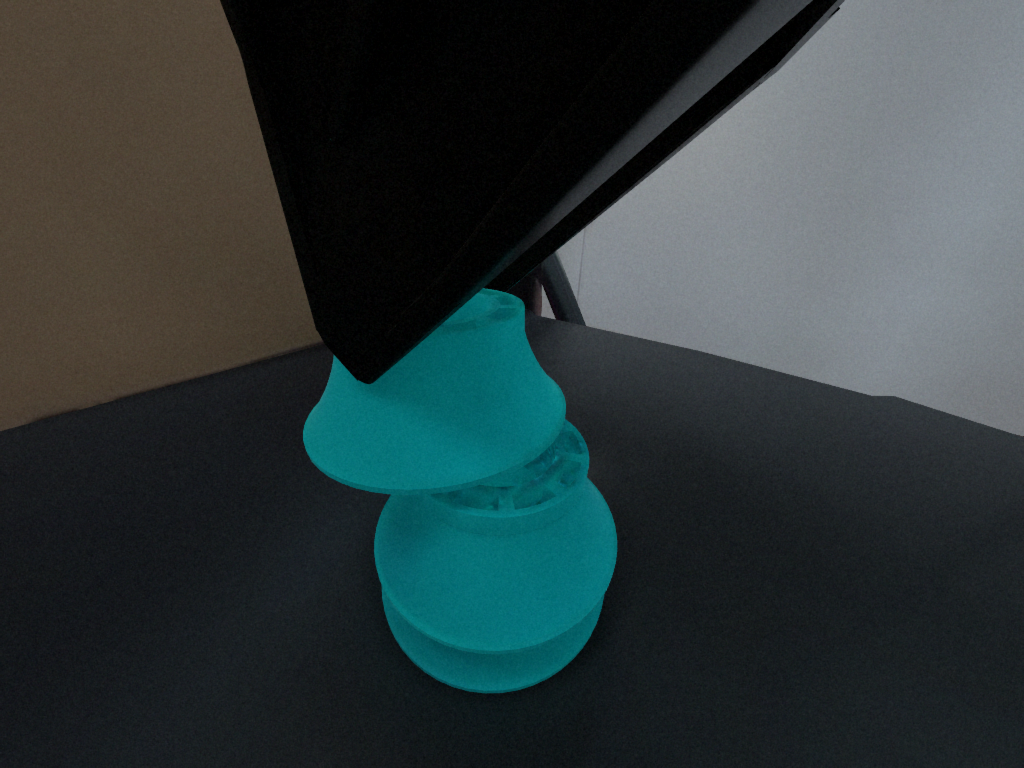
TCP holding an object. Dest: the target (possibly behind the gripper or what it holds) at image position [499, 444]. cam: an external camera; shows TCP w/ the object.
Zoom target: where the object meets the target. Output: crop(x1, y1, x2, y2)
crop(230, 210, 700, 680)
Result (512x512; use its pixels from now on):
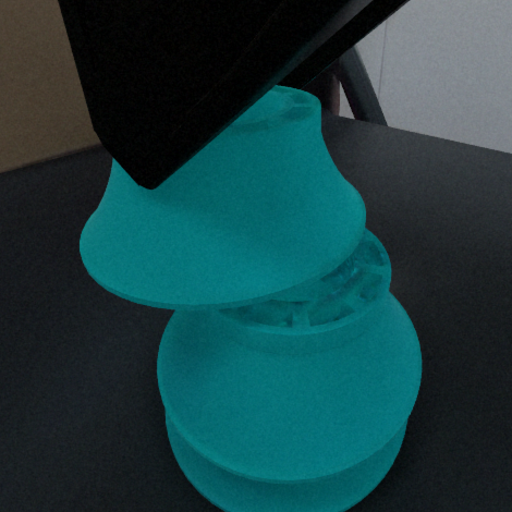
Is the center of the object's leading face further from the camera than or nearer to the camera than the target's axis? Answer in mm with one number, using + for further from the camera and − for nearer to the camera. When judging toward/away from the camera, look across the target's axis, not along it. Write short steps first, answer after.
Bottom at (231, 211), target at (293, 255)
Gap along the axis ≈ 4.2 mm
Pushed straight on, it lands at (232, 225)
Its miss has a component of 32.4 px further from the camera
Scale that way ≈ 2.59 px/mm
Offset = 32.4 / 2.59 = 12.5 mm
Final answer: 12.5
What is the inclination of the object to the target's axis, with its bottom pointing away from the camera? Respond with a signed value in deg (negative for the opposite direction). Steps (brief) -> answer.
Bottom at (231, 211)
10 mm back along its center line: (227, 172)
If it were straight, that would be at (229, 173)
The difference has a component of 0.5 px further from the camera
At about 1.97 px/mm, that's 0.5 / 1.97 = 0.3 mm
Its tail end leans asin(0.3 / 10) = 2° that way, so its bottom points nearer to the camera
Final answer: -2
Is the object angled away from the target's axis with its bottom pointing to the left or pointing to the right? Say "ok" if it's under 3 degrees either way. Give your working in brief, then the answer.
Bottom at (231, 211)
10 mm back along its center line: (227, 172)
If it were straight, that would be at (229, 173)
The difference has a component of 2.0 px to the left
At about 4.55 px/mm, that's 2.0 / 4.55 = 0.4 mm
Its tail end leans asin(0.4 / 10) = 2° that way, so its bottom points to the right
Final answer: ok
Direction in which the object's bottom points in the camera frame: [0.01, 0.89, 0.46]
